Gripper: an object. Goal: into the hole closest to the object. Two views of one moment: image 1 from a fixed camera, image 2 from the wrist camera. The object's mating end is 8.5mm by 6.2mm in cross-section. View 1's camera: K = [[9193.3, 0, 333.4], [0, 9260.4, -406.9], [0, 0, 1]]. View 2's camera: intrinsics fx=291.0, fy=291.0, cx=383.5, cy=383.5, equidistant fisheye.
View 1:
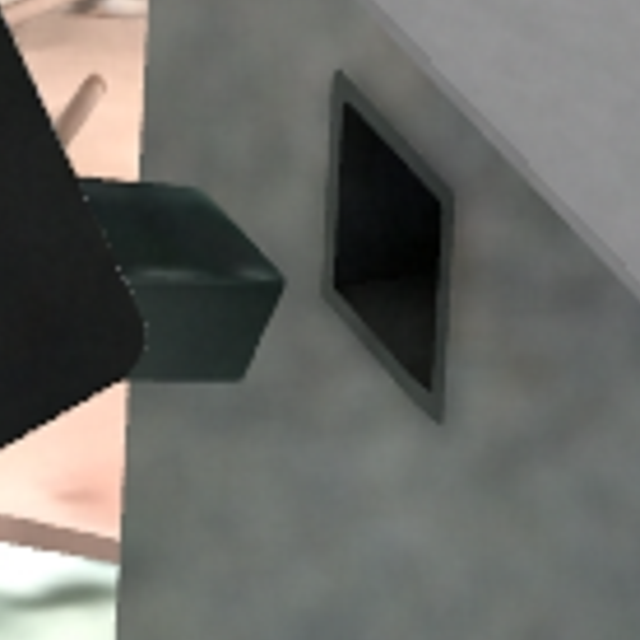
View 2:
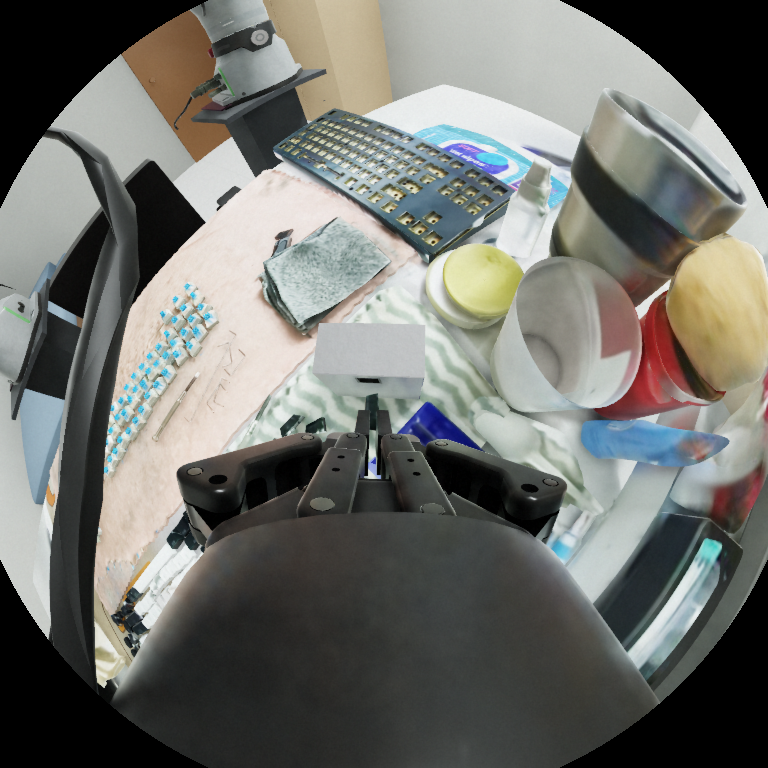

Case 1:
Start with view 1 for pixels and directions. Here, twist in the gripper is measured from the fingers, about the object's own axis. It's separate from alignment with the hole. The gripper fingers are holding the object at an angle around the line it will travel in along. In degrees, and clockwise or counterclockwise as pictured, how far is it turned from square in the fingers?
7 degrees, clockwise
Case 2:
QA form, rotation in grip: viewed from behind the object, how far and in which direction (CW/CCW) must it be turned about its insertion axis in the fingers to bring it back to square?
7° CCW
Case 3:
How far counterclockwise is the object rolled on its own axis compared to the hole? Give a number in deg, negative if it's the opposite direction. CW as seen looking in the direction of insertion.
-15
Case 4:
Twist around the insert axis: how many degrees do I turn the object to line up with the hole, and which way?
15°, counterclockwise
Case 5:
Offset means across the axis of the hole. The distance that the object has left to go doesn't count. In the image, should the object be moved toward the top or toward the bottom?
Top
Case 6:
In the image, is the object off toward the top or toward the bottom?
Bottom
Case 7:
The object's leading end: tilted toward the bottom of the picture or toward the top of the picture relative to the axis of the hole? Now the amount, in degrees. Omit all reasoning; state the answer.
Down, 12 deg
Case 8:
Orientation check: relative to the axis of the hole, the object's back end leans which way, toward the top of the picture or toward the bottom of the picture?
Up
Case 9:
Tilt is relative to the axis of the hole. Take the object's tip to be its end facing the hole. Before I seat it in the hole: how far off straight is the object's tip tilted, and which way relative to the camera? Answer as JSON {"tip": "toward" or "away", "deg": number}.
{"tip": "away", "deg": 8}
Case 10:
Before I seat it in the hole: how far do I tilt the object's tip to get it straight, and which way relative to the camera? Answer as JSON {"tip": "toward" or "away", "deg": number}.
{"tip": "toward", "deg": 8}
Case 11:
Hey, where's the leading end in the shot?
(252, 301)
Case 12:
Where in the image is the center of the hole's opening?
(387, 246)
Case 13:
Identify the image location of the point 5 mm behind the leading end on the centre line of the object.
(158, 292)
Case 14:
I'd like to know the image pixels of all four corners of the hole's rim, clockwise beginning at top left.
(343, 95), (444, 205), (431, 400), (331, 286)
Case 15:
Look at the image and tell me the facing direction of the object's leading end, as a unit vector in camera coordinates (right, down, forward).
[0.87, 0.12, 0.47]
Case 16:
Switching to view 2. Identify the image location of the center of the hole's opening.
(368, 380)
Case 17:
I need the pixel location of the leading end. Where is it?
(373, 394)
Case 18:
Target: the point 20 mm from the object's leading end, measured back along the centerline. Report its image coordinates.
(371, 427)
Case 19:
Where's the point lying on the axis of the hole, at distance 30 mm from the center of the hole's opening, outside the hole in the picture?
(364, 431)
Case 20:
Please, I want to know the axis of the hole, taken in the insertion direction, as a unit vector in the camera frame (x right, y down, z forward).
[0.06, -0.97, 0.23]
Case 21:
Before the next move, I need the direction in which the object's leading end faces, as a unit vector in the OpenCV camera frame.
[0.06, -0.89, 0.46]
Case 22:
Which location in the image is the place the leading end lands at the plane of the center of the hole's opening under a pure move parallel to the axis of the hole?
(374, 380)
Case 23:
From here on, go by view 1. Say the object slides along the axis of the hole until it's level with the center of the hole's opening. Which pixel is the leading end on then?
(416, 279)
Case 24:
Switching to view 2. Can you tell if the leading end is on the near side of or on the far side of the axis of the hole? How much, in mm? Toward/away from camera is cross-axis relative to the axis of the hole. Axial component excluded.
Near side, 0.5 mm
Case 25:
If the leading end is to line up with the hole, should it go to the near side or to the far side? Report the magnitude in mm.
Far side, 0.5 mm
